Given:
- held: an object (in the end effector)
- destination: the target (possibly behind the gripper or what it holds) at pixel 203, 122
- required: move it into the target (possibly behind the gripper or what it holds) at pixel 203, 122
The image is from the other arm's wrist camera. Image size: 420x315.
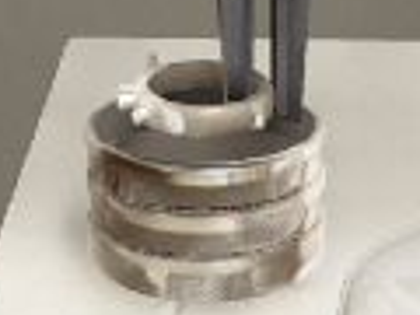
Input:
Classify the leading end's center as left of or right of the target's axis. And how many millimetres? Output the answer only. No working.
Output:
0 mm

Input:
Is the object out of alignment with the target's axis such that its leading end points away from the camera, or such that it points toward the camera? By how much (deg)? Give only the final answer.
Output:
3 deg away

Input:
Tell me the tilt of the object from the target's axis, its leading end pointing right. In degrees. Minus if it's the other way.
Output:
0

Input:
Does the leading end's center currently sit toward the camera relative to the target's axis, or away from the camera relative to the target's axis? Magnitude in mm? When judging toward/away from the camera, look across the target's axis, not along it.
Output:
Can't tell exactly from this view: somewhere between 3 mm toward and 10 mm away. A closer look or another angle would help.

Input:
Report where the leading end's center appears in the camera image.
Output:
[203, 112]

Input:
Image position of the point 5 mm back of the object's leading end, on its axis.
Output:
[203, 96]

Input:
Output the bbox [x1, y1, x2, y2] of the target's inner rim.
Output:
[92, 86, 315, 163]

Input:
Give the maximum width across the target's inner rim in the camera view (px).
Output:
224

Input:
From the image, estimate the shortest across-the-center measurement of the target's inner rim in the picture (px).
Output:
76

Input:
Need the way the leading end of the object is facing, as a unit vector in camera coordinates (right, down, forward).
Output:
[0.00, 0.94, 0.34]

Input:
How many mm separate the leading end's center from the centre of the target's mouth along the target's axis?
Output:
3 mm

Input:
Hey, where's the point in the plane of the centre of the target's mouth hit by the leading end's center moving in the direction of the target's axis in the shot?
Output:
[203, 122]

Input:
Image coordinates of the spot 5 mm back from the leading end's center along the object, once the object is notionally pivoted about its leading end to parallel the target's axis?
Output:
[203, 96]

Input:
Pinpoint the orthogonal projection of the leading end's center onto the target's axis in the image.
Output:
[203, 113]

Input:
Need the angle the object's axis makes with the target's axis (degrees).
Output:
3
